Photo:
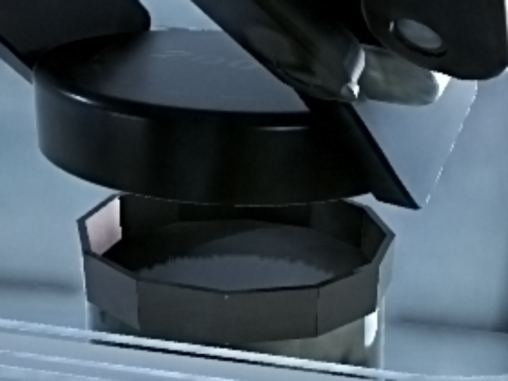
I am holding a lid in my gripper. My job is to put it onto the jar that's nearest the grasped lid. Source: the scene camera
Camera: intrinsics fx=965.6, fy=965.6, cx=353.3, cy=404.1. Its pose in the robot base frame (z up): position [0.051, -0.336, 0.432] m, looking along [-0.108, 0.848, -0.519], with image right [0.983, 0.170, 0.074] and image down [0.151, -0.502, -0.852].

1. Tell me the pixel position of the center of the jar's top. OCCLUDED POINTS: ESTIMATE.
(237, 226)

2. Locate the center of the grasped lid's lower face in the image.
(234, 143)

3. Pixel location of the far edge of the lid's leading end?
(235, 97)

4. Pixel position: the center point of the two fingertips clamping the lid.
(270, 118)

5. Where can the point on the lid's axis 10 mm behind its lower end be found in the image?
(234, 77)

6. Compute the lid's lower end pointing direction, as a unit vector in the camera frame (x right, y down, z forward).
[-0.07, 0.86, 0.51]

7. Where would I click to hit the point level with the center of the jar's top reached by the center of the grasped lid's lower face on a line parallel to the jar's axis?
(233, 230)

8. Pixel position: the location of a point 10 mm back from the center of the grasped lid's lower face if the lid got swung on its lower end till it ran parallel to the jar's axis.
(234, 78)

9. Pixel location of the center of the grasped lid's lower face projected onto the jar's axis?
(239, 140)

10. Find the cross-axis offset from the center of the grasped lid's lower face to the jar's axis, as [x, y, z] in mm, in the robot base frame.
[0.2, 2.1, 0.0]

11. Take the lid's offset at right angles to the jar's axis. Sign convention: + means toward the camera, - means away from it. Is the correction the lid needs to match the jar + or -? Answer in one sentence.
The correction is -.

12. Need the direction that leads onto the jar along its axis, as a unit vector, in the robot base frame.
[0.00, 0.00, -1.00]
